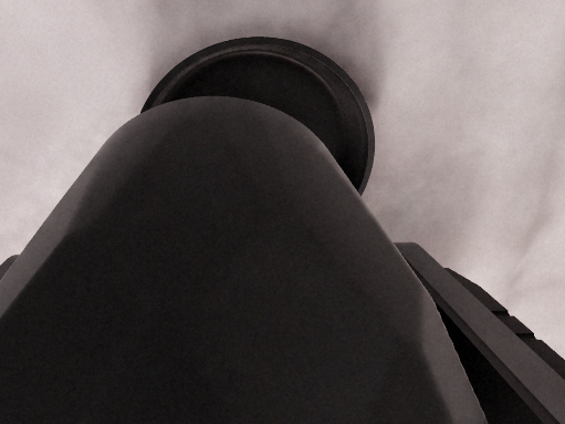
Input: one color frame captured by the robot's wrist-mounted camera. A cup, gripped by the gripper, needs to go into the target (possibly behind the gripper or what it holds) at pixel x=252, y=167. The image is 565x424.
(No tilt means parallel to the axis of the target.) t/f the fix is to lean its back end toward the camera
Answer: true
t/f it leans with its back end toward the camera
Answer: false
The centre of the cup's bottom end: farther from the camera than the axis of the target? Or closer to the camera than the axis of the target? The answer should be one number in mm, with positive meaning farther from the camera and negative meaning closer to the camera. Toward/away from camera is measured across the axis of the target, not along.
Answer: 7.7
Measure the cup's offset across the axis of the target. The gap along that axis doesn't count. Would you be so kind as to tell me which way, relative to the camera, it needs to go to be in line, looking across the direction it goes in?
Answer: Toward the camera
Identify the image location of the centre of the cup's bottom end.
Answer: (214, 221)
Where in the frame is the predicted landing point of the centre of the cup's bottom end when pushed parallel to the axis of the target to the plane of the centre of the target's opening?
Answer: (214, 191)
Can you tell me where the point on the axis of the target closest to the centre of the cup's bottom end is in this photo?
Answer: (259, 194)
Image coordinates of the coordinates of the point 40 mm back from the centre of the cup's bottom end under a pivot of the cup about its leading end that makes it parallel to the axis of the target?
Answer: (210, 364)
